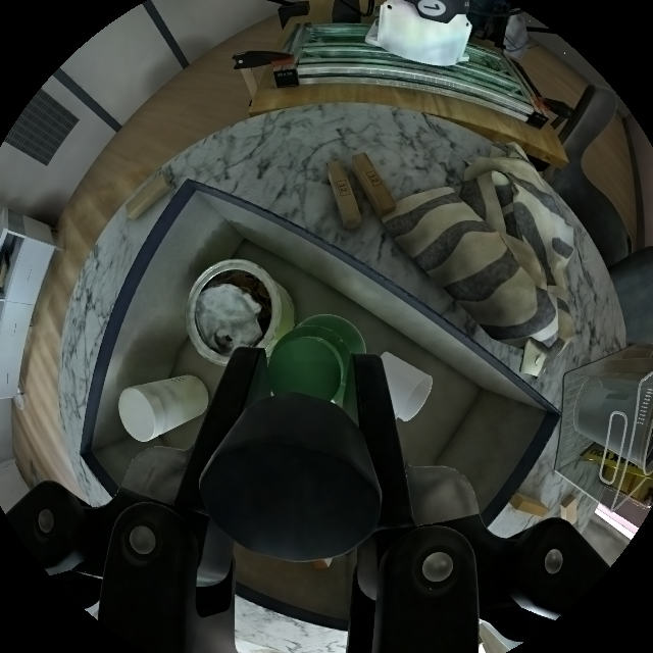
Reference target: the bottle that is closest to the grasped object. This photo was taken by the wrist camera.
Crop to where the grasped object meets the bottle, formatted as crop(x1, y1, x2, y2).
crop(160, 310, 420, 570)
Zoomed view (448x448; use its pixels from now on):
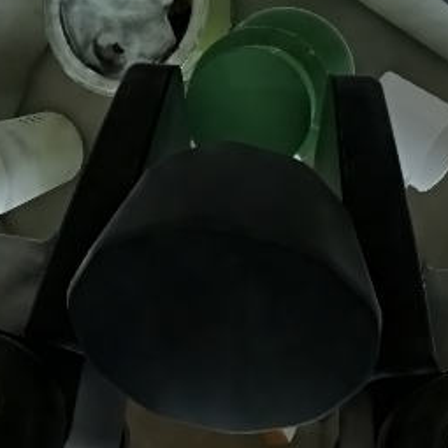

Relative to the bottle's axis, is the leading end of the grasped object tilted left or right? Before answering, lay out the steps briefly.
Leading end at [236, 246]
10 mm back along its center line: [224, 314]
If it were straight, that would be at [213, 299]
The difference has a component of 9.3 px right
At about 12.89 px/mm, that's 9.3 / 12.89 = 0.7 mm
Its rear end leans asin(0.7 / 10) = 4° that way, so its leading end points left
Answer: Left

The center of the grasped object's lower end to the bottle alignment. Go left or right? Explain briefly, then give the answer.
Leading end at [236, 246], bottle at [246, 112]
Gap along the axis ≈ 27.5 mm
Pushed straight on, it lands at [267, 171]
Its miss has a component of 20.9 px right
Scale that way ≈ 6.44 px/mm
Offset = 20.9 / 6.44 = 3.2 mm
Answer: Left

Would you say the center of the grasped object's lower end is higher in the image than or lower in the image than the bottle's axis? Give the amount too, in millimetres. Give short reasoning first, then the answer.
Leading end at [236, 246], bottle at [246, 112]
Gap along the axis ≈ 27.5 mm
Pushed straight on, it lands at [267, 171]
Its miss has a component of 58.7 px toward the bottom of the picture
Scale that way ≈ 6.29 px/mm
Offset = 58.7 / 6.29 = 9.3 mm
Answer: Lower, 9.3 mm

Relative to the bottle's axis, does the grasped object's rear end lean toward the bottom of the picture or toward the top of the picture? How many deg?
Down, 8°

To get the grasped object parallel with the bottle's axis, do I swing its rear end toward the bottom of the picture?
No
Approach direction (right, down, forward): [0.07, 0.05, 1.00]
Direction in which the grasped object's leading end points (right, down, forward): [0.00, -0.10, 1.00]
